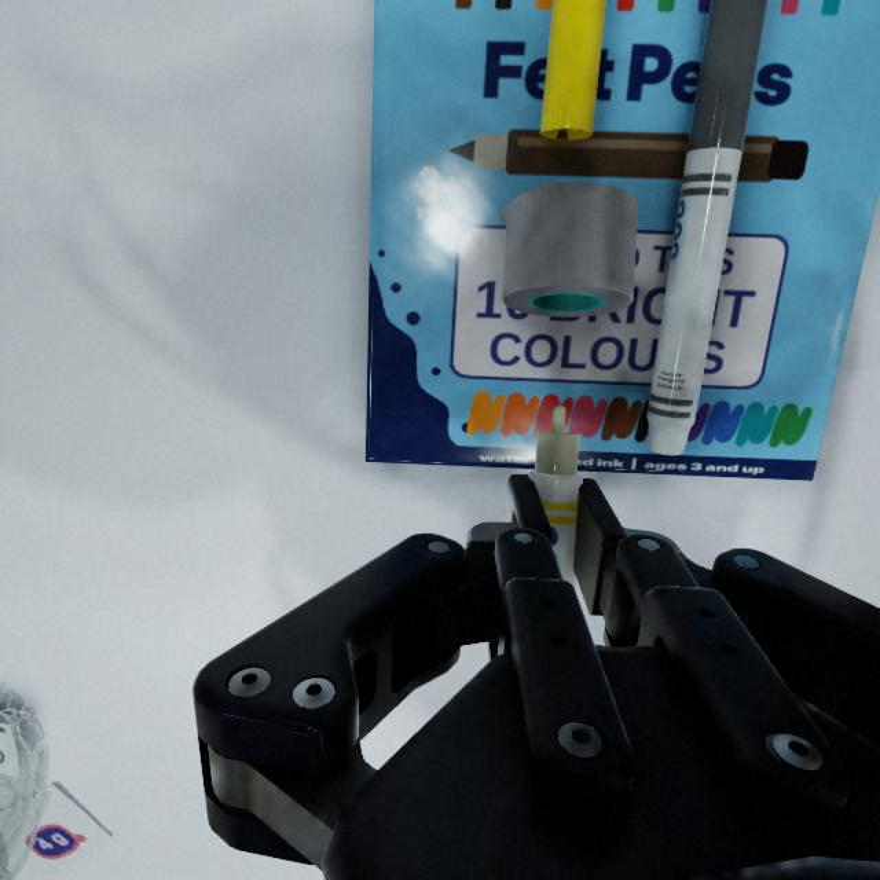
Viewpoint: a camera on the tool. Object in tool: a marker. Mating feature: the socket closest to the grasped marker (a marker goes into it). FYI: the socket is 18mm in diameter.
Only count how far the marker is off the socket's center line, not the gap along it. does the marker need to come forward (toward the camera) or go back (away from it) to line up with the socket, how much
forward, 3.3 mm

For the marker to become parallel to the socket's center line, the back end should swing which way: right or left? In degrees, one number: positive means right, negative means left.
+1

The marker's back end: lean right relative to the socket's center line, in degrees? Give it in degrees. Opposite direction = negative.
-1

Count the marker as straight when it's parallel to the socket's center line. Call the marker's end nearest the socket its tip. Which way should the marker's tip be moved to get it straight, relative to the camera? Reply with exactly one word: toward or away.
away

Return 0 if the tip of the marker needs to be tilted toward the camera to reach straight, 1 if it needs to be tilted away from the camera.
1
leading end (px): (559,405)
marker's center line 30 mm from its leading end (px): (553,511)
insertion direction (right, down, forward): [0.06, -1.00, 0.01]
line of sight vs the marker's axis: 90°
